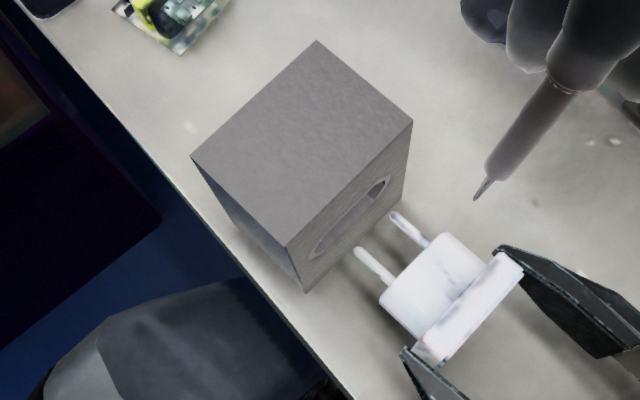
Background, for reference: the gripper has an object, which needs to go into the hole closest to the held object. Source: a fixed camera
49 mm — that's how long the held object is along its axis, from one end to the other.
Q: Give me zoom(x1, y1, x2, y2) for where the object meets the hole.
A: zoom(230, 100, 530, 400)
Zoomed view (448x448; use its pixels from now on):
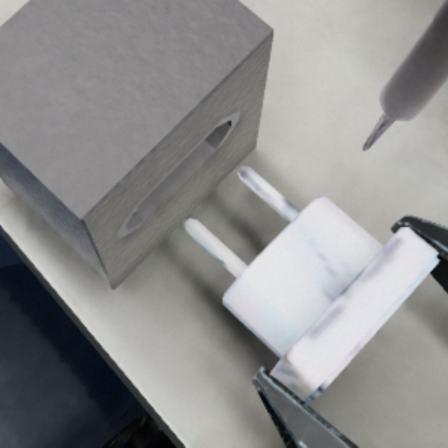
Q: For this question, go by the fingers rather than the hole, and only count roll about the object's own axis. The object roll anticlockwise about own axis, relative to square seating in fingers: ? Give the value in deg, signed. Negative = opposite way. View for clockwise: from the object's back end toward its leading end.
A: -4
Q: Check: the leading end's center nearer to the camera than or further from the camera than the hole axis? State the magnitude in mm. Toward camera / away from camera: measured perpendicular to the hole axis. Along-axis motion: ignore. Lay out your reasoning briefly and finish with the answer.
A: Leading end at (213, 194), hole at (179, 174)
Gap along the axis ≈ 9.4 mm
Pushed straight in, it lands at (185, 169)
Its miss has a component of 0.4 px further from the camera
Scale that way ≈ 0.92 px/mm
Offset = 0.4 / 0.92 = 0.4 mm
Answer: 0.4 mm further
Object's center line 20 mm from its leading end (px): (276, 251)
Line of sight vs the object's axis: 80 degrees
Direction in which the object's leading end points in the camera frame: [-0.71, -0.65, 0.27]
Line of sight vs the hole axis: 77 degrees
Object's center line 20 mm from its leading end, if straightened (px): (276, 251)
